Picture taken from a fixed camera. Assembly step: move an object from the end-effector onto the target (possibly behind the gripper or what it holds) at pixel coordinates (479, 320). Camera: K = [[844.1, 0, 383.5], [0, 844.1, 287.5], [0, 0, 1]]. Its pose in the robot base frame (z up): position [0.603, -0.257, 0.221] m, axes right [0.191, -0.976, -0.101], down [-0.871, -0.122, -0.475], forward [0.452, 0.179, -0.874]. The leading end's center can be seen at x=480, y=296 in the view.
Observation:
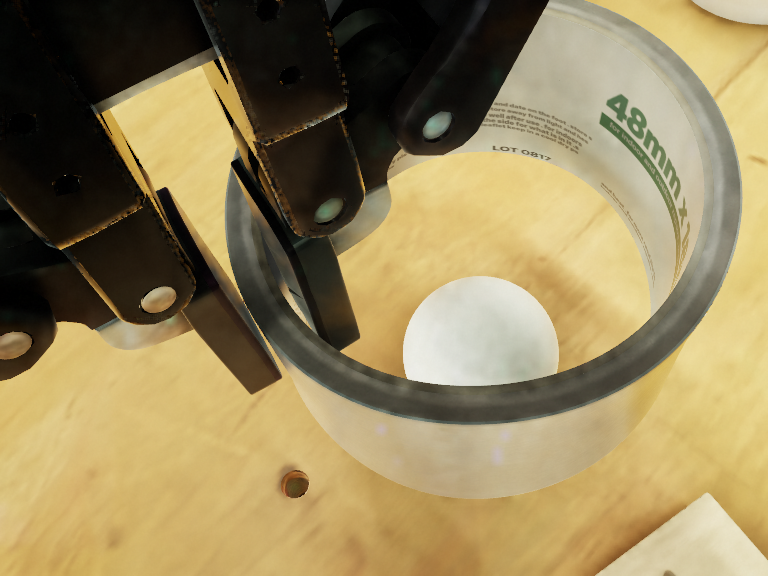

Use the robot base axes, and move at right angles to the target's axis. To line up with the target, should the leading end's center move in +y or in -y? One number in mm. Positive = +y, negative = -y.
0.0

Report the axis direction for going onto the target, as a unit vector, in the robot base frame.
[0.00, 0.00, -1.00]

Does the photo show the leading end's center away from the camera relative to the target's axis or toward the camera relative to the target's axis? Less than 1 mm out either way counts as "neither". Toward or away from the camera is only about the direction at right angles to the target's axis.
neither

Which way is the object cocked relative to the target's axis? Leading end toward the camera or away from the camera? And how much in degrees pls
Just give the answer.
away, 2°

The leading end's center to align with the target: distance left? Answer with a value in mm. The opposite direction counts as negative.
0.1

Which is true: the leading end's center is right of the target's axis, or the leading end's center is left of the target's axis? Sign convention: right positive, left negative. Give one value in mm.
0.1

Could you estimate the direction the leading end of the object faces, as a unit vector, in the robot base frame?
[0.03, 0.02, -1.00]

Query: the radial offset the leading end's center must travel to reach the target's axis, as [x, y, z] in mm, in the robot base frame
[-0.3, 0.0, 0.0]

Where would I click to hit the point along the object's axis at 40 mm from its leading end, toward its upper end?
x=482, y=201

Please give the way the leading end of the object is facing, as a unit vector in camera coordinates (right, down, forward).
[0.09, 0.45, 0.89]

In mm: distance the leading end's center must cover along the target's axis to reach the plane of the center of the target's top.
11.3 mm

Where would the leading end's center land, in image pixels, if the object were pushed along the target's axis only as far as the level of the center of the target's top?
x=480, y=318

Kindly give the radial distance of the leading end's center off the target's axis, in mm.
0.3 mm
